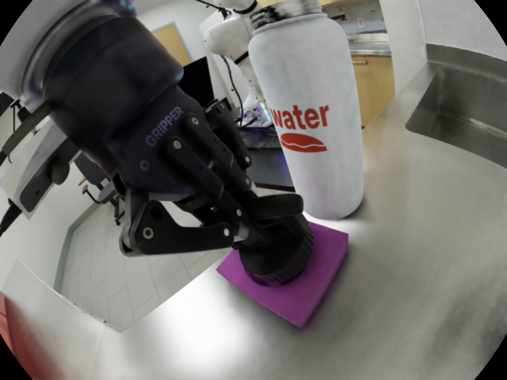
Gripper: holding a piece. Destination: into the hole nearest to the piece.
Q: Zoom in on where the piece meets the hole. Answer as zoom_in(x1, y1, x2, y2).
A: zoom_in(220, 160, 380, 320)
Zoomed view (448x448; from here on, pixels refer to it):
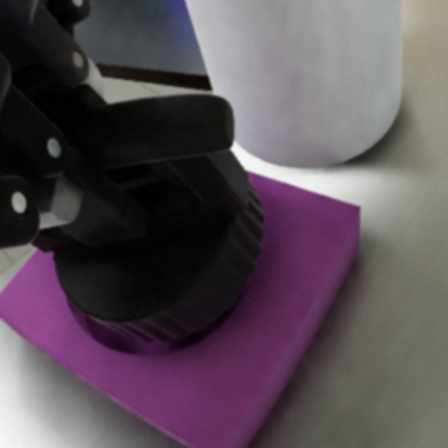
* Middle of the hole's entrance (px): (155, 264)
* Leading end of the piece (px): (171, 247)
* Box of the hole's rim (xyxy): [65, 185, 252, 355]
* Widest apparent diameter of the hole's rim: 195 px
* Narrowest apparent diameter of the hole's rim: 160 px
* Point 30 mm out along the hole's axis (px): (130, 219)
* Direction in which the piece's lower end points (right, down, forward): [0.59, 0.61, 0.53]
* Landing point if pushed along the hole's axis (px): (178, 260)
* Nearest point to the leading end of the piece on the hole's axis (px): (148, 250)

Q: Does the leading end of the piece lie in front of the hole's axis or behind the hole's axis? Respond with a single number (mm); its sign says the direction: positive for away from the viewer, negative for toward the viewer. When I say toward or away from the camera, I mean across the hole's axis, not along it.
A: -3.2

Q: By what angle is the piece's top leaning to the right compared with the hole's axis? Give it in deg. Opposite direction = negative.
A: -15
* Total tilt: 16°
